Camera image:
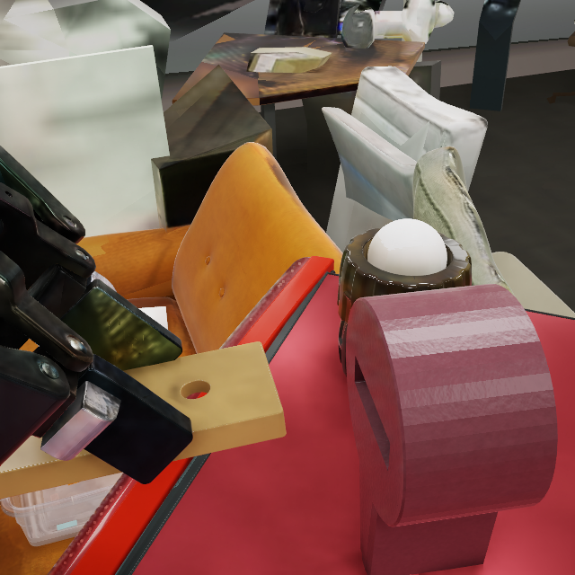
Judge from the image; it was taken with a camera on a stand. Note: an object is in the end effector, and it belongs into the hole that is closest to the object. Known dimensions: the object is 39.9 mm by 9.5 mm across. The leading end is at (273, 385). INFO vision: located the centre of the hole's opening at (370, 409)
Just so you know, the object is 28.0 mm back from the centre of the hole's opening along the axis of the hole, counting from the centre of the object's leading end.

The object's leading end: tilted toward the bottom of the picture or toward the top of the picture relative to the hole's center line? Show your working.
Leading end at (273, 385)
50 mm back along its center line: (116, 418)
If it were straight, that would be at (114, 404)
The difference has a component of 13.9 px toward the bottom of the picture
At about 3.24 px/mm, that's 13.9 / 3.24 = 4.3 mm
Its back end leans asin(4.3 / 50) = 5° that way, so its leading end points toward the top of the picture
=> Up
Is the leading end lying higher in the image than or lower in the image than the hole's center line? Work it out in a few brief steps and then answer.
Leading end at (273, 385), hole at (370, 409)
Gap along the axis ≈ 28.0 mm
Pushed straight in, it lands at (358, 375)
Its miss has a component of 35.9 px toward the top of the picture
Scale that way ≈ 3.2 px/mm
Offset = 35.9 / 3.2 = 11.2 mm
=> Higher
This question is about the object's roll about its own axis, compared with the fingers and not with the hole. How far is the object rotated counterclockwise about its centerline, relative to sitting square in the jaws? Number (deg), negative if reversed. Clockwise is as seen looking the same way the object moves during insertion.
-1
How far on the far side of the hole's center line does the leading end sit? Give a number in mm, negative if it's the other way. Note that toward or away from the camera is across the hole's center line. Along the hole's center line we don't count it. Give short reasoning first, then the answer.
Leading end at (273, 385), hole at (370, 409)
Gap along the axis ≈ 28.0 mm
Pushed straight in, it lands at (358, 375)
Its miss has a component of 7.2 px to the far side
Scale that way ≈ 0.66 px/mm
Offset = 7.2 / 0.66 = 10.9 mm
=> 10.9
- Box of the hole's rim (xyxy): [354, 355, 390, 472]
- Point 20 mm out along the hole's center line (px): (306, 418)
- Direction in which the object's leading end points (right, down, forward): [0.97, -0.19, 0.13]
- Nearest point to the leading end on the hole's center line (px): (280, 421)
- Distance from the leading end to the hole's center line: 15.7 mm
